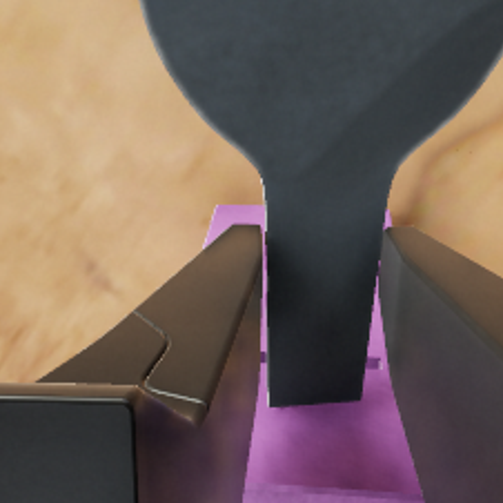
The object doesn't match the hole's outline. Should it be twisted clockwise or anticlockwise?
clockwise

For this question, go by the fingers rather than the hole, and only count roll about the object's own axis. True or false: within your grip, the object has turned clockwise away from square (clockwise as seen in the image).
False

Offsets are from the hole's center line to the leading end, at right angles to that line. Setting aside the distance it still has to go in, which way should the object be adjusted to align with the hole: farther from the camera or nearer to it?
Farther

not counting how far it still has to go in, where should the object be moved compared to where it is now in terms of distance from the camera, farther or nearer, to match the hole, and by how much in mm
farther, 11.5 mm

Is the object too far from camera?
No

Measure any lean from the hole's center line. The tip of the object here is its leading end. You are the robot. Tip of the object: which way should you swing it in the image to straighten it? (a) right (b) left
a

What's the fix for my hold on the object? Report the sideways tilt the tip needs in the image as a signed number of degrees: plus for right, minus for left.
2°

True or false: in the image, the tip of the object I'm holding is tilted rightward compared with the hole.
False
